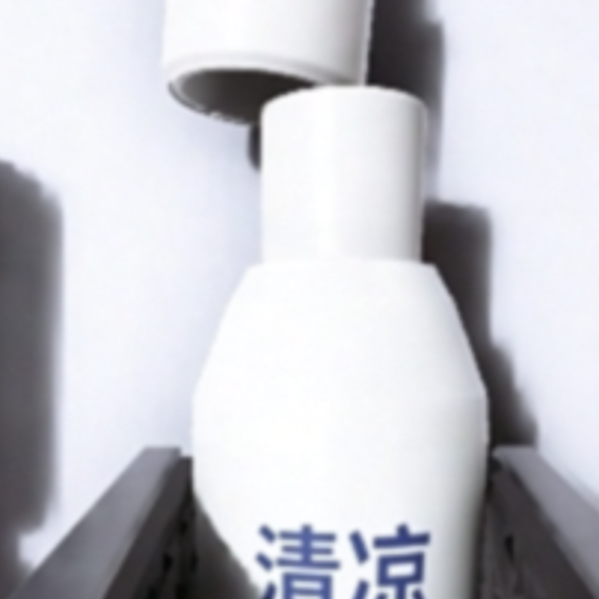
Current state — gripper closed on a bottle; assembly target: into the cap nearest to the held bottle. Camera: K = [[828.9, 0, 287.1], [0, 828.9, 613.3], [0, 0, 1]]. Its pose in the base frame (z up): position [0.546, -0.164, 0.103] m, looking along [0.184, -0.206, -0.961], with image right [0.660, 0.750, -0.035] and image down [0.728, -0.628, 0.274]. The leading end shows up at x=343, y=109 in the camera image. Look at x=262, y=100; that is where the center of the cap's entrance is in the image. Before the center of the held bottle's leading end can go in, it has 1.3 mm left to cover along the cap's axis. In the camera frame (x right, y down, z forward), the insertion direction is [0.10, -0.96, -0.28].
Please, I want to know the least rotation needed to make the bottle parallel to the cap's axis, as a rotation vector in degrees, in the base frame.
[-1, -1, -6]

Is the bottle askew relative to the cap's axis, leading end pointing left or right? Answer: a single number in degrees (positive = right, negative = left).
-6

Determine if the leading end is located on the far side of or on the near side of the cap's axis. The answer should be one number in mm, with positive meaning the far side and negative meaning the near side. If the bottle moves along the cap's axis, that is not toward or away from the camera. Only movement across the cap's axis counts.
-5.0

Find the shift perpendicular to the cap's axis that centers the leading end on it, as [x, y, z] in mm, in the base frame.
[-5.5, -5.2, -4.6]

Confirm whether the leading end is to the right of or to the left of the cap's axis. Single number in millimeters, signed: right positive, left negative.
7.3

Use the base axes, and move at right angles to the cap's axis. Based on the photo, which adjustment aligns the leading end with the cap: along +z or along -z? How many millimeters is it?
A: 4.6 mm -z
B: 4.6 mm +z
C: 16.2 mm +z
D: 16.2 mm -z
A

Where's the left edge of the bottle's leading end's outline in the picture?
x=261, y=109

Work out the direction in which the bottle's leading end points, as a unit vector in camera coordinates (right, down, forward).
[0.00, -0.96, -0.29]

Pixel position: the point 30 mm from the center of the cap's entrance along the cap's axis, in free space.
x=235, y=430

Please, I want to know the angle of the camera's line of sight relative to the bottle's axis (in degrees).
76°

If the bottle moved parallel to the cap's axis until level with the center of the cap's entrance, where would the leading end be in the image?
x=345, y=92
